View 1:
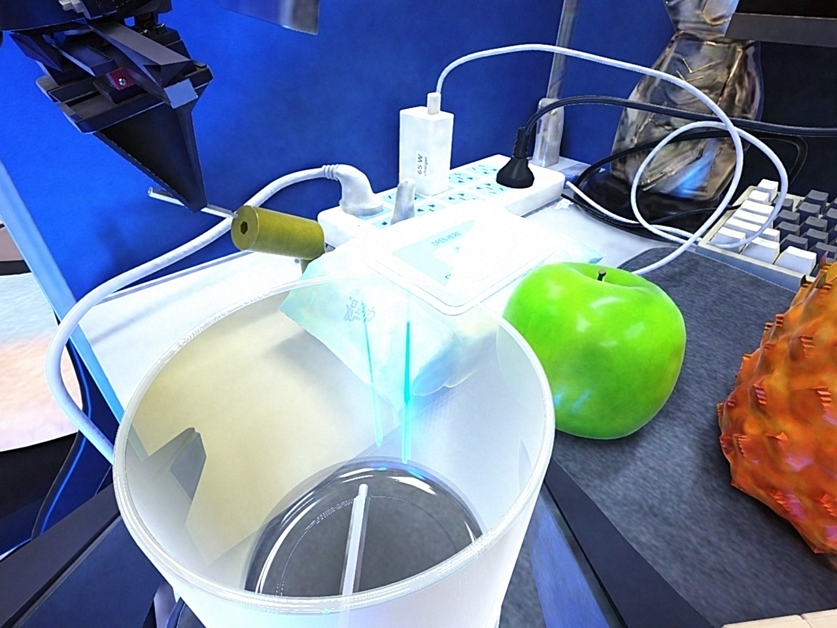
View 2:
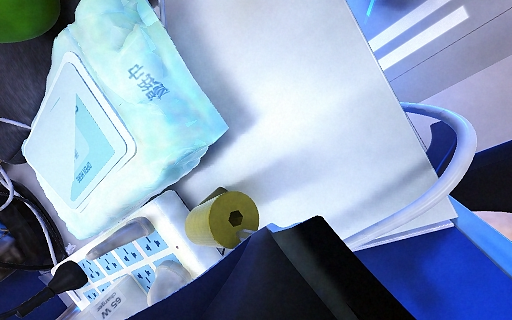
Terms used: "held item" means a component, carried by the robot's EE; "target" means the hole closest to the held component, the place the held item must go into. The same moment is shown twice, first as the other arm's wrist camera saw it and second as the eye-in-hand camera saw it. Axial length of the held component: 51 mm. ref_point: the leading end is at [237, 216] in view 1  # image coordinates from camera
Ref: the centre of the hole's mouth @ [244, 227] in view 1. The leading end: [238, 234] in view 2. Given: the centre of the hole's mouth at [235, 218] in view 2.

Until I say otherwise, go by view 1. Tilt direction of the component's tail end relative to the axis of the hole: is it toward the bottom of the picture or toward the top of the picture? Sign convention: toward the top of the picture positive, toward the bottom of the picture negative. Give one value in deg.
4

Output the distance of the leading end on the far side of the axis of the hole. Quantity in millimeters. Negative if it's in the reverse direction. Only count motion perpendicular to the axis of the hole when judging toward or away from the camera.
5

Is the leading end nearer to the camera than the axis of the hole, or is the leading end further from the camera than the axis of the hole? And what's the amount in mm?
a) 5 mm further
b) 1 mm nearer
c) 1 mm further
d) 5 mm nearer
a

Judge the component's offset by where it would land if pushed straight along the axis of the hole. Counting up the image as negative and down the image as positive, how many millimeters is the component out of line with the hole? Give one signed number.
-6 mm

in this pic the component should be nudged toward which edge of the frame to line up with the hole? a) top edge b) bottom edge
b

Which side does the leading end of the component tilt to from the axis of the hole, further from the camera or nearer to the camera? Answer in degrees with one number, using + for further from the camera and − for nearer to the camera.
-6

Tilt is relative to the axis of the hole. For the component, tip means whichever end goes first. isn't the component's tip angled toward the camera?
yes
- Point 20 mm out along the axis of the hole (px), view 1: [214, 222]
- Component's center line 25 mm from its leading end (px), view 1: [197, 204]
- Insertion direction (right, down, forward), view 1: [0.56, 0.00, 0.83]
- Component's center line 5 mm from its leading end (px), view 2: [242, 235]
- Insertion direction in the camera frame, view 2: [-0.50, 0.33, 0.80]
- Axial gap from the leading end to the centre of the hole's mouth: 3 mm
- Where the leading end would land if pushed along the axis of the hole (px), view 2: [235, 234]
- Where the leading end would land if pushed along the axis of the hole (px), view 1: [241, 217]
